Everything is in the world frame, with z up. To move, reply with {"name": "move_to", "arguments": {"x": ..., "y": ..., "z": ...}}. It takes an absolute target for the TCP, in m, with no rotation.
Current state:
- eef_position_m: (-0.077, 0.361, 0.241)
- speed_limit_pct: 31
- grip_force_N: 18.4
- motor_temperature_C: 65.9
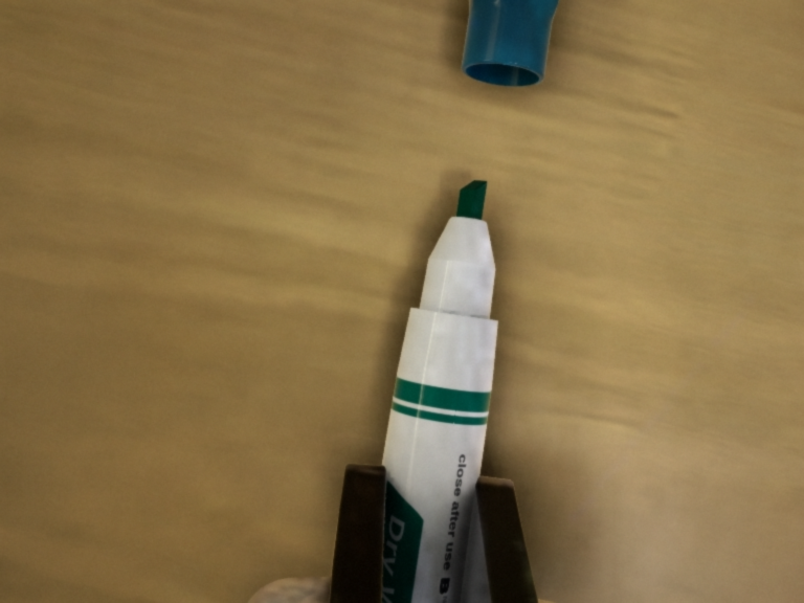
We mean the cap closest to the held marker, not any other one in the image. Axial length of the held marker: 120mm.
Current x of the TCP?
-0.077 m

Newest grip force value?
18.4 N
